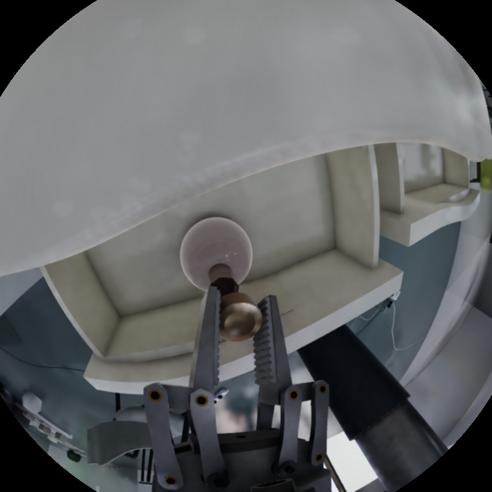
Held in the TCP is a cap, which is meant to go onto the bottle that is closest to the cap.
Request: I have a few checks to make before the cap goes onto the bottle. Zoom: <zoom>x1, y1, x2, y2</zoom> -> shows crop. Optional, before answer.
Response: <zoom>180, 240, 280, 340</zoom>
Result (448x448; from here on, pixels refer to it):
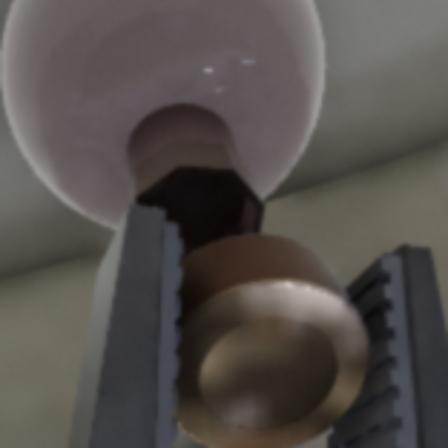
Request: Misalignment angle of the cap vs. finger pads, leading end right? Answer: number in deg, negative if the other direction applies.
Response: 0
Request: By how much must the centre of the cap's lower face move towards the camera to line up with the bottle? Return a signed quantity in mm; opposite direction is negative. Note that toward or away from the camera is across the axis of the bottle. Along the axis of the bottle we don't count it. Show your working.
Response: Leading end at (246, 319), bottle at (197, 224)
Gap along the axis ≈ 26.8 mm
Pushed straight on, it lands at (220, 225)
Its miss has a component of 6.7 px away from the camera
Scale that way ≈ 4.9 px/mm
Offset = 6.7 / 4.9 = 1.4 mm
Answer: 1.4
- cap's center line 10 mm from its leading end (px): (261, 357)
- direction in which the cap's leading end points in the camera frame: [-0.24, -0.23, 0.94]
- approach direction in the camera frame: [-0.22, -0.32, 0.92]
